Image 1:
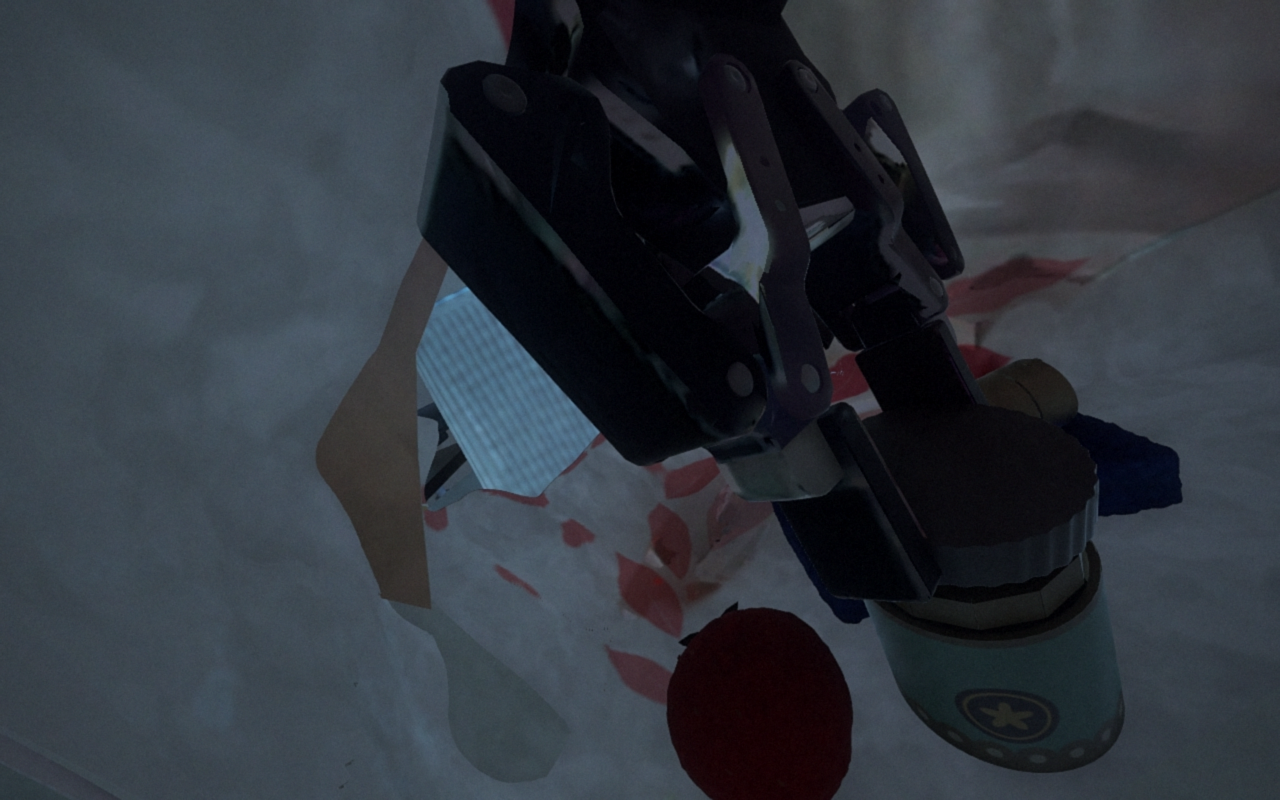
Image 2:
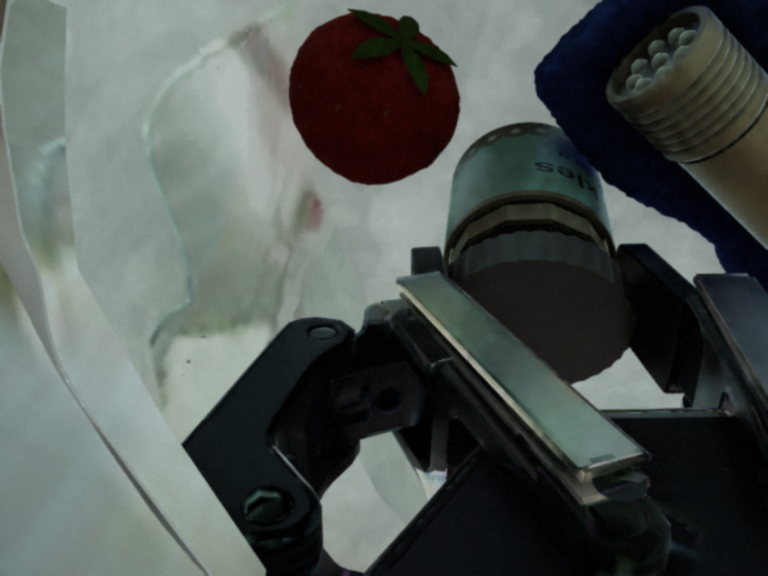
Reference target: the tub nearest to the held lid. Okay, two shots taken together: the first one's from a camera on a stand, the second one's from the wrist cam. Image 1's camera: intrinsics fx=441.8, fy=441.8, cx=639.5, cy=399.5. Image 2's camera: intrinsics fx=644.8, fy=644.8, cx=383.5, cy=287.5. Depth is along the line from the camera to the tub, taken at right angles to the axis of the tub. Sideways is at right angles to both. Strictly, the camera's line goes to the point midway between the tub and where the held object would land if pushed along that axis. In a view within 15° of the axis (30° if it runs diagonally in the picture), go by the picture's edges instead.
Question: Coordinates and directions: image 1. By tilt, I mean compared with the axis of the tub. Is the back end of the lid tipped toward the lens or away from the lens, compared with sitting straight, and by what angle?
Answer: Toward the lens, 2°
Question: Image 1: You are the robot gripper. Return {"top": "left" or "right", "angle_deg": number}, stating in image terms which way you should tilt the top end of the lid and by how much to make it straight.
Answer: {"top": "left", "angle_deg": 5}
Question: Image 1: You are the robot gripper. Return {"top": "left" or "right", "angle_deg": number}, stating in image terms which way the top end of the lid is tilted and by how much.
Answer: {"top": "right", "angle_deg": 5}
